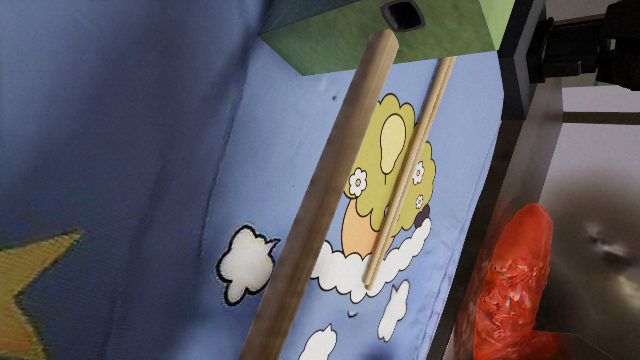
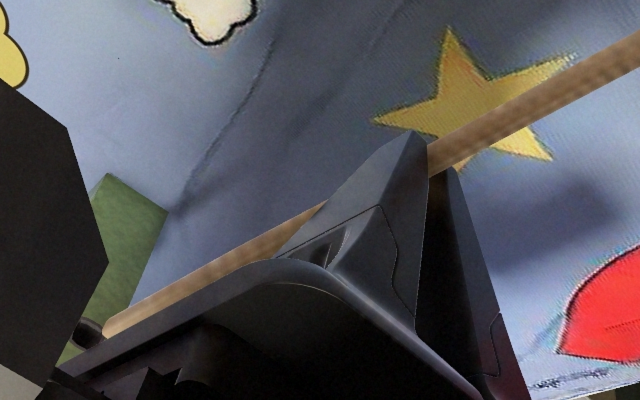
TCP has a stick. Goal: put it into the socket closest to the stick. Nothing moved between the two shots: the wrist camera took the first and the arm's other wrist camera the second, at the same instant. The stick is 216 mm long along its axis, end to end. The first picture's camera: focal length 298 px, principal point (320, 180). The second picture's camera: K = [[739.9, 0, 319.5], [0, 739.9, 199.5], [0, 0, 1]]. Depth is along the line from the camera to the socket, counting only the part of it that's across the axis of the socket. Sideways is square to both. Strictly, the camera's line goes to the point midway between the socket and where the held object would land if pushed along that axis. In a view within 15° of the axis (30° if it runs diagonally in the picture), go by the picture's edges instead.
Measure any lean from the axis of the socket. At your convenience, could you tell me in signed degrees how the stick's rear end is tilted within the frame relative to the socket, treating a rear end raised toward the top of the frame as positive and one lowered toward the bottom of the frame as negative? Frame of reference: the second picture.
-5°

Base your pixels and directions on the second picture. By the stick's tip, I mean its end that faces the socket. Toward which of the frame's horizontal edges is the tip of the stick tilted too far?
Toward the top edge

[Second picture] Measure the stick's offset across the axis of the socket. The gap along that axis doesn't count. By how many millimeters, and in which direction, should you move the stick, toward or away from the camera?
0.8 mm toward the camera

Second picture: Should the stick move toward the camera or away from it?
toward

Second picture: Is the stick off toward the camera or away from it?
away

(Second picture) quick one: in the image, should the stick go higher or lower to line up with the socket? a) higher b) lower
a
